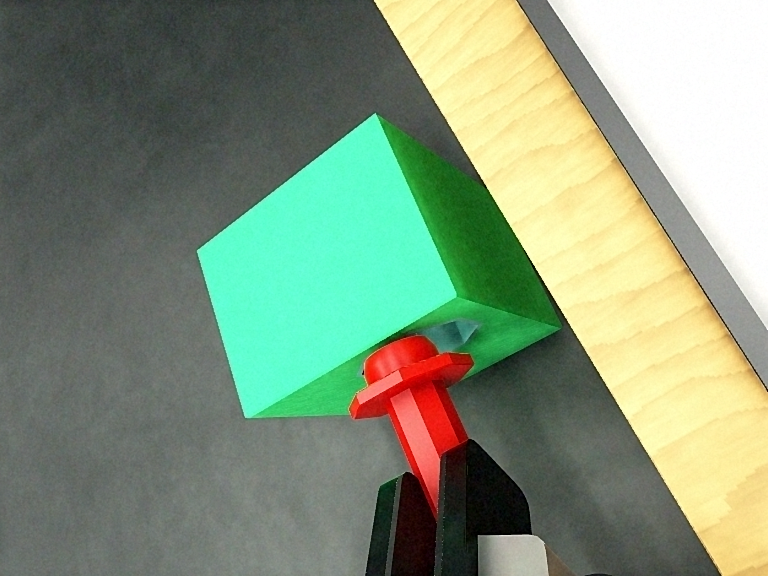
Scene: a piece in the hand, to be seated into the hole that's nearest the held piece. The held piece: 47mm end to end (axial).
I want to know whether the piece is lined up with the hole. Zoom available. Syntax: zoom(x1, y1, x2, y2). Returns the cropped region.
zoom(220, 210, 540, 530)
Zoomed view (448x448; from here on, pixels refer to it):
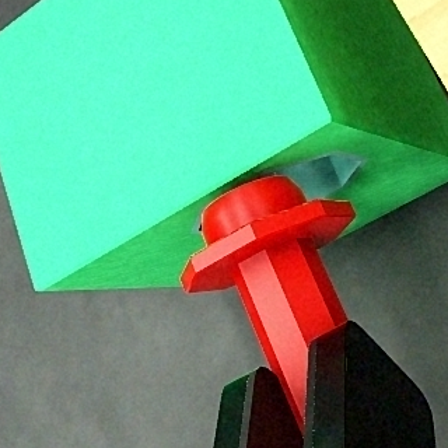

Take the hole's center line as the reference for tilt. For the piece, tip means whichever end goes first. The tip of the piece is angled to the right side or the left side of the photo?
It is angled to the left side.

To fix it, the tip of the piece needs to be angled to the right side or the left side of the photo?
It needs to be angled to the right side.

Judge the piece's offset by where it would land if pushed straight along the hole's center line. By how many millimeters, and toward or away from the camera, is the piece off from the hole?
15.9 mm toward the camera.

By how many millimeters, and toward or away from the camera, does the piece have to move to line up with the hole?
15.9 mm away from the camera.

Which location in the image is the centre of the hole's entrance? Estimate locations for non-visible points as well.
(279, 196)

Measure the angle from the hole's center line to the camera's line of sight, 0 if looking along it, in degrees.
75 deg

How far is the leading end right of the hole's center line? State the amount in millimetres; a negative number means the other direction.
-5.4

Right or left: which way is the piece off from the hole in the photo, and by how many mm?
Left, 5.4 mm

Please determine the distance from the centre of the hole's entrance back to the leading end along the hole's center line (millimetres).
2.3 mm

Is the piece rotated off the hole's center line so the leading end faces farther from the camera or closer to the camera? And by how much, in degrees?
Closer, 1 deg

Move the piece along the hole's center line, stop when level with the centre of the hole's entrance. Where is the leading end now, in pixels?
(240, 184)

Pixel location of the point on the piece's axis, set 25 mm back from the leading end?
(307, 340)

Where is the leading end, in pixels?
(245, 196)

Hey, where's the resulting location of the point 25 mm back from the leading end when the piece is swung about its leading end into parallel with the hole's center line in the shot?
(303, 341)
